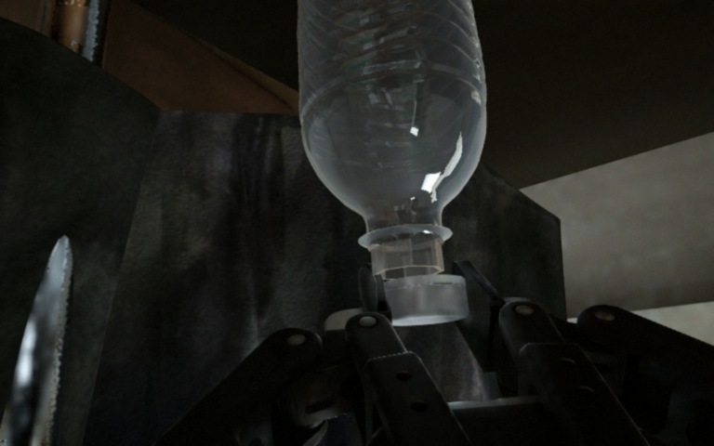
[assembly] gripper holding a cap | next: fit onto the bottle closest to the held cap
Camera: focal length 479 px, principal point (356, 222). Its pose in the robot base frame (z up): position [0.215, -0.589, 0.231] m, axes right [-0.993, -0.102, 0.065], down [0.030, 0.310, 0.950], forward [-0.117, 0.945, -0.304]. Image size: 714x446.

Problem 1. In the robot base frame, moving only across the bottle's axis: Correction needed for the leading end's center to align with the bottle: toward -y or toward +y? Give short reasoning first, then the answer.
Move to the right ≈ -3.5 mm, along [-0.97, -0.23, 0.00]
Move away from the viewer ≈ -2.7 mm, along [-0.23, 0.97, 0.00]
y: -3.5 × -0.23 + -2.7 × 0.97 = -1.8 mm
=> -y

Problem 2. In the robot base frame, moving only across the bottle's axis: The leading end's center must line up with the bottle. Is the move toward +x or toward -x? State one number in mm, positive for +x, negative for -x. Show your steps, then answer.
Move to the right ≈ -3.5 mm, along [-0.97, -0.23, 0.00]
Move away from the viewer ≈ -2.7 mm, along [-0.23, 0.97, 0.00]
x: -3.5 × -0.97 + -2.7 × -0.23 = 4.0 mm
=> +4.0

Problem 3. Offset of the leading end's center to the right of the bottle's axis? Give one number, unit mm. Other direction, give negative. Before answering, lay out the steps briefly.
Leading end at (420, 283), bottle at (408, 273)
Gap along the axis ≈ 3.2 mm
Pushed straight on, it lands at (419, 273)
Its miss has a component of 10.6 px to the right
Scale that way ≈ 3.07 px/mm
Offset = 10.6 / 3.07 = 3.5 mm
=> +3.5

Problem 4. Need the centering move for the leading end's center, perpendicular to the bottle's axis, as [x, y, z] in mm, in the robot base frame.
[4.0, -1.9, 0.0]

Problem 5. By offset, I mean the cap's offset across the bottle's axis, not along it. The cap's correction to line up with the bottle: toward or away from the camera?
Toward

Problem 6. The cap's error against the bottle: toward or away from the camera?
Away

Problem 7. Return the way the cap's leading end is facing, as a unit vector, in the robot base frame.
[0.00, 0.00, -1.00]

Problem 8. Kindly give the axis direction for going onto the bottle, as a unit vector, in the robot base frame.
[0.00, 0.00, -1.00]
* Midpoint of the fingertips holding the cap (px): (413, 289)
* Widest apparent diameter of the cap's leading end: 88 px
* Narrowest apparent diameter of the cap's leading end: 15 px
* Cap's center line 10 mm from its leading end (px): (423, 314)
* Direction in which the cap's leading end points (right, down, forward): [-0.07, -0.95, 0.31]
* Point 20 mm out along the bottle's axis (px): (415, 335)
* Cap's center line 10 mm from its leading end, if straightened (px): (423, 314)
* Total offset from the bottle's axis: 4.4 mm
